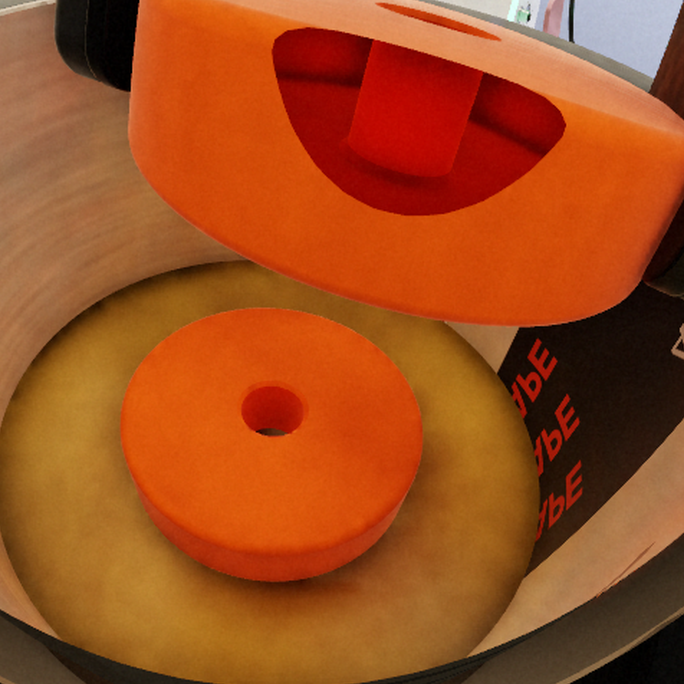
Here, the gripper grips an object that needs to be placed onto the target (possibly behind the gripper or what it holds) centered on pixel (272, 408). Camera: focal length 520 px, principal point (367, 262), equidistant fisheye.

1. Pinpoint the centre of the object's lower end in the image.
(398, 158)

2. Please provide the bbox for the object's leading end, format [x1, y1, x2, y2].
[129, 78, 638, 337]

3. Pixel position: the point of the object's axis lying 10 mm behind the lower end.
(439, 20)

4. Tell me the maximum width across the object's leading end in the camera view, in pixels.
527 px

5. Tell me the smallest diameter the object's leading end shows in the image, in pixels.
219 px

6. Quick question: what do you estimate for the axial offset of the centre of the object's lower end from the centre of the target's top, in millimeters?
34.2 mm

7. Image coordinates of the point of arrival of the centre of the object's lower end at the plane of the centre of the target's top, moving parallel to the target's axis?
(335, 442)

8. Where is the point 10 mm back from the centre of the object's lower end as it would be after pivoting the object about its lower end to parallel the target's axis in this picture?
(428, 18)

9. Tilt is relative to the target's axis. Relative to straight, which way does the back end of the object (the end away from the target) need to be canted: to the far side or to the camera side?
Camera side

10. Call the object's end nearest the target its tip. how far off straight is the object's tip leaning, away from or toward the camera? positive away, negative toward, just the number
-3°

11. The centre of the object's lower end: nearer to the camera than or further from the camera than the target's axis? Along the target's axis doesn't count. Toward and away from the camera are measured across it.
Nearer

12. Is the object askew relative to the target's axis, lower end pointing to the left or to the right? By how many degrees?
Left, 4°

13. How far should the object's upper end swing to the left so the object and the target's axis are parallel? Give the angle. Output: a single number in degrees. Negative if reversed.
4

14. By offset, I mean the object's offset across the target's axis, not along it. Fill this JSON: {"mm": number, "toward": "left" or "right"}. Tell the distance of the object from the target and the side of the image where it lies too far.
{"mm": 7.5, "toward": "right"}
